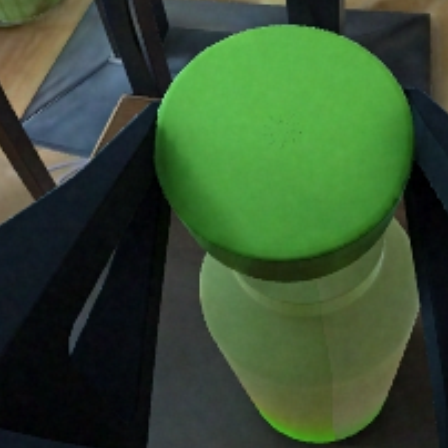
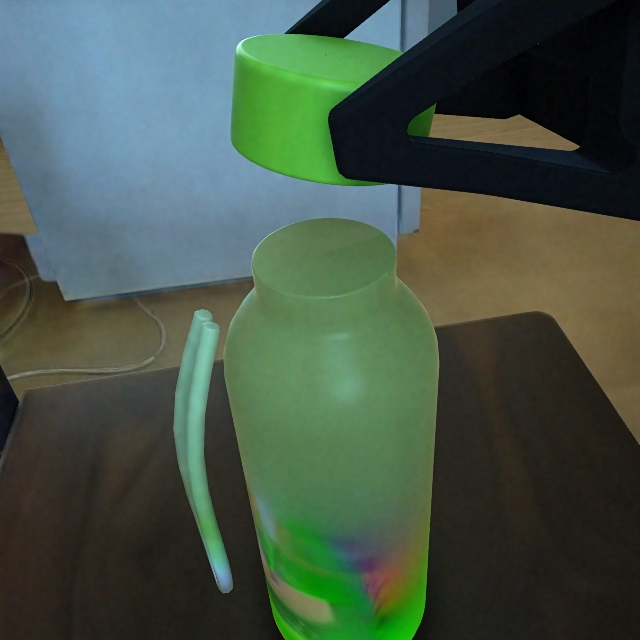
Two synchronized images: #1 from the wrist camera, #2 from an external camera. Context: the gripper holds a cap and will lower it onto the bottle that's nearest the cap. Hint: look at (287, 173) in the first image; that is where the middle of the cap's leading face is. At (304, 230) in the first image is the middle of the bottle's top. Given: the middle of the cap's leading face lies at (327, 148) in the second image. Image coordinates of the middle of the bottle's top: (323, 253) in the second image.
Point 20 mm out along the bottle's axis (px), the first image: (300, 192)
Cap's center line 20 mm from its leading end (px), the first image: (282, 134)
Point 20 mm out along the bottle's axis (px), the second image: (319, 189)
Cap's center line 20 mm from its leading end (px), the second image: (338, 65)
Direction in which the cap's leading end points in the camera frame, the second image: [-0.13, 0.82, 0.56]
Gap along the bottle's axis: 31.9 mm
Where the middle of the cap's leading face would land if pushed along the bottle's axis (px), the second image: (333, 255)
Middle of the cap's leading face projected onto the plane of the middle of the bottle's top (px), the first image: (295, 238)
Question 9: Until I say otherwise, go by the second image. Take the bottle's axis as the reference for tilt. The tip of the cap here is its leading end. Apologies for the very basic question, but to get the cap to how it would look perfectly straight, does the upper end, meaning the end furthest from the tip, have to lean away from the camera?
No
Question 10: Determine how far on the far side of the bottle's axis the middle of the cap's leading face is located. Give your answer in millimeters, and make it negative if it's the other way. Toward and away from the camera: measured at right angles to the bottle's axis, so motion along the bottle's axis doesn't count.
-1.6
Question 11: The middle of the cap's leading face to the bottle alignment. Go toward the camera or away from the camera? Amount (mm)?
Away, 1.6 mm
